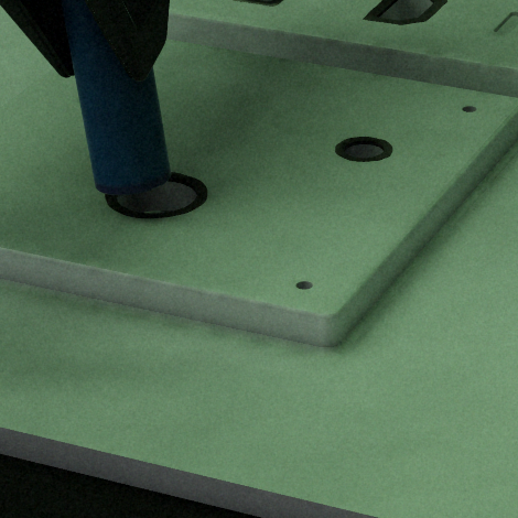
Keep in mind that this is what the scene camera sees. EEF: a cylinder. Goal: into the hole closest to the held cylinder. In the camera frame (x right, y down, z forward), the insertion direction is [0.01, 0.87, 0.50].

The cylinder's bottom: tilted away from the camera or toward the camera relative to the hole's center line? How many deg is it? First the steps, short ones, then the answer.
If it were straight, the cylinder would be seen about 64° from end-on
It's seen about 71° from end-on
Its tail end leans 71 - 64 = 7° away from the camera, so its bottom points toward the camera
=> 7° toward
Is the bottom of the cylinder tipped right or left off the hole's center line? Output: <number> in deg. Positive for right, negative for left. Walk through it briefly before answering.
Bottom at (133, 182)
20 mm back along its center line: (117, 91)
If it were straight, that would be at (128, 94)
The difference has a component of 10.5 px left
At about 4.9 px/mm, that's 10.5 / 4.9 = 2.1 mm
Its tail end leans asin(2.1 / 20) = 6° that way, so its bottom points right
=> 6
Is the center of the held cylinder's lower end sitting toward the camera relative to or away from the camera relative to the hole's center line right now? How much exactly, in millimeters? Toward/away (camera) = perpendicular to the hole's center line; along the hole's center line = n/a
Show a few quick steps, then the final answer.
Bottom at (133, 182), hole at (156, 194)
Gap along the axis ≈ 6.4 mm
Pushed straight in, it lands at (135, 209)
Its miss has a component of 13.4 px toward the camera
Scale that way ≈ 2.13 px/mm
Offset = 13.4 / 2.13 = 6.3 mm
=> 6.3 mm toward
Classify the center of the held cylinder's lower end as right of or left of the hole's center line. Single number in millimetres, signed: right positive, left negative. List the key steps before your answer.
Bottom at (133, 182), hole at (156, 194)
Gap along the axis ≈ 6.4 mm
Pushed straight in, it lands at (135, 209)
Its miss has a component of 22.3 px left
Scale that way ≈ 4.75 px/mm
Offset = 22.3 / 4.75 = 4.7 mm
=> -4.7
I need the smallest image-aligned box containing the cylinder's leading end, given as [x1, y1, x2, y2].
[95, 168, 171, 196]
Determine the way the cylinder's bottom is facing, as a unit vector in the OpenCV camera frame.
[0.13, 0.91, 0.40]
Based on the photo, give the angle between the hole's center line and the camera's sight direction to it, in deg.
63
